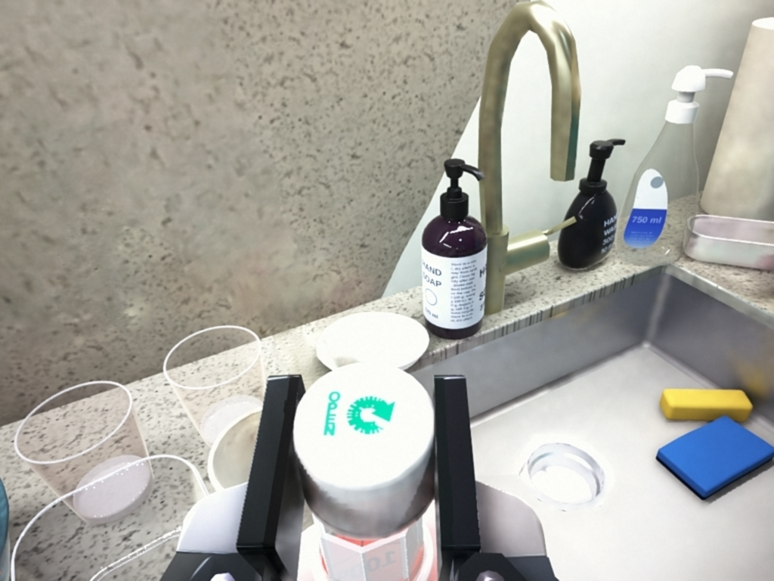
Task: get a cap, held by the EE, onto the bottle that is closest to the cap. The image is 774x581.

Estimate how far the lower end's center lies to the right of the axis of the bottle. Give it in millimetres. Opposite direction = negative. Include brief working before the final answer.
Lower end at (370, 469), bottle at (365, 499)
Gap along the axis ≈ 8.3 mm
Pushed straight on, it lands at (373, 491)
Its miss has a component of 9.0 px to the right
Scale that way ≈ 4.1 px/mm
Offset = 9.0 / 4.1 = 2.2 mm
=> 2.2

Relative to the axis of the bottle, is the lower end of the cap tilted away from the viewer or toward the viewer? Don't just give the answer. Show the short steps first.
If it were straight, the cap would be seen about 38° from end-on
It's seen about 25° from end-on
Its tail end leans 38 - 25 = 13° toward the viewer, so its lower end points away from the viewer
=> Away

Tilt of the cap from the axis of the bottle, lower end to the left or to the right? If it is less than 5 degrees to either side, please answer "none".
none

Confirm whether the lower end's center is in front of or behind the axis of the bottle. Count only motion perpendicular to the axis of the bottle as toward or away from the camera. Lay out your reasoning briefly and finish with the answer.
Lower end at (370, 469), bottle at (365, 499)
Gap along the axis ≈ 8.3 mm
Pushed straight on, it lands at (373, 491)
Its miss has a component of 6.3 px away from the viewer
Scale that way ≈ 3.57 px/mm
Offset = 6.3 / 3.57 = 1.8 mm
=> Behind
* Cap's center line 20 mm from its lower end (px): (365, 427)
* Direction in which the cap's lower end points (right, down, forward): [0.03, 0.69, 0.72]
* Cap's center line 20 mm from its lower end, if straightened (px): (363, 410)
